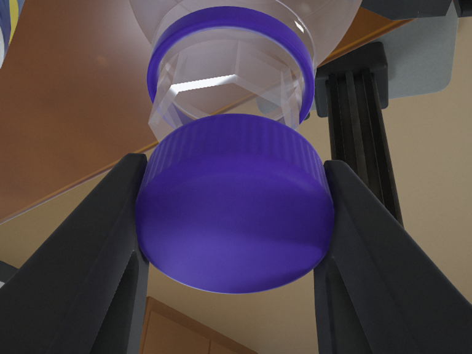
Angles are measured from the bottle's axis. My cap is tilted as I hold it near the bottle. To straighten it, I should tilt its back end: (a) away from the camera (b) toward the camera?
a
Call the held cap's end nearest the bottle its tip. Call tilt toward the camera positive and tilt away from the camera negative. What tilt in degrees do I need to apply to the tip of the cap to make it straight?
+10°
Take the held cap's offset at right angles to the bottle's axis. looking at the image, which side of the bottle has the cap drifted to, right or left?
right
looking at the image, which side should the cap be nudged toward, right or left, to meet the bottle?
left
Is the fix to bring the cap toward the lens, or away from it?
Toward the lens, 7 mm.
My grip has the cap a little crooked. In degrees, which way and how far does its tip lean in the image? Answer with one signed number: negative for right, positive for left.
3°
